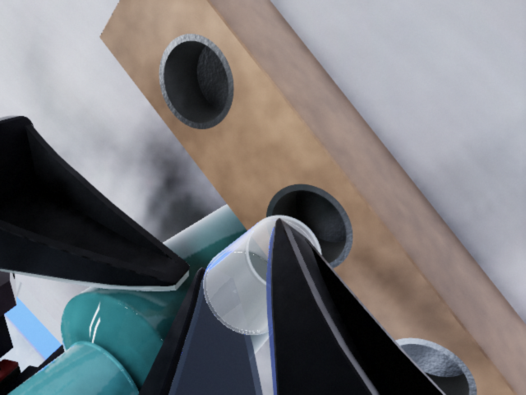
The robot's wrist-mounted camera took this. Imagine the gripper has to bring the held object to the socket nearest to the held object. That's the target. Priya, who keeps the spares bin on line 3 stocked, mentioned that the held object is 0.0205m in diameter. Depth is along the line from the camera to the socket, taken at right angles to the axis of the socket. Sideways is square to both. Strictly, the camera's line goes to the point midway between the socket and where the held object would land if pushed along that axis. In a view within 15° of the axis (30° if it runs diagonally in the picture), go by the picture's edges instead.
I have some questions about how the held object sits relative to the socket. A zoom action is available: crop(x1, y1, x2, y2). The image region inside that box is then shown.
crop(180, 150, 370, 340)
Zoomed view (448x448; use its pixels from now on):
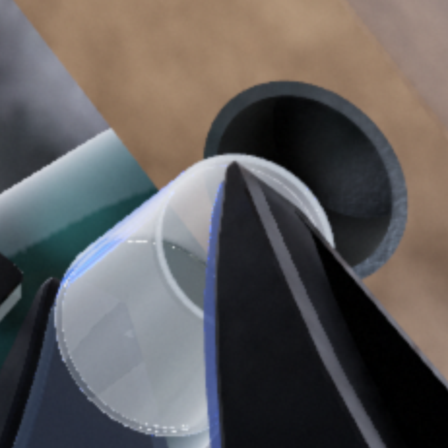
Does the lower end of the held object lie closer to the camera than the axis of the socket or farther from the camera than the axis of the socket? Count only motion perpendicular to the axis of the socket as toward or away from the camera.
farther
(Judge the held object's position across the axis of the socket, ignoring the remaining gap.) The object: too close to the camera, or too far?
Too far
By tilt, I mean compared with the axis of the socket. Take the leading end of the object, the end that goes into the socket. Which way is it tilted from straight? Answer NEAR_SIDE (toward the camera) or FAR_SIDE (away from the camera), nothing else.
FAR_SIDE
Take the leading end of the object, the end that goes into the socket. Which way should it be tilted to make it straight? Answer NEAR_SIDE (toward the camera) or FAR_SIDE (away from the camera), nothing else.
NEAR_SIDE
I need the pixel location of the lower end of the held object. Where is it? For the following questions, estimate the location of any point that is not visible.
(242, 245)
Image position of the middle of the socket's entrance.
(300, 186)
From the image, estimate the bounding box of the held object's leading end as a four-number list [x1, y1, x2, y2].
[156, 154, 334, 333]
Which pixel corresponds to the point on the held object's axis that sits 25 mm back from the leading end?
(148, 338)
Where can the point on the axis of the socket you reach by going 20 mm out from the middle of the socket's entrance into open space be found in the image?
(214, 267)
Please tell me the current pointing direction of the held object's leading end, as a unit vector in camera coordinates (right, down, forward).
[0.37, -0.22, 0.90]
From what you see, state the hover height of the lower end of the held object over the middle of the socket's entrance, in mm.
8.3 mm
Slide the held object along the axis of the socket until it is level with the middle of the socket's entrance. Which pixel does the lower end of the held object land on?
(276, 213)
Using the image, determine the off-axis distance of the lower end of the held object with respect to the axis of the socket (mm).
5.2 mm
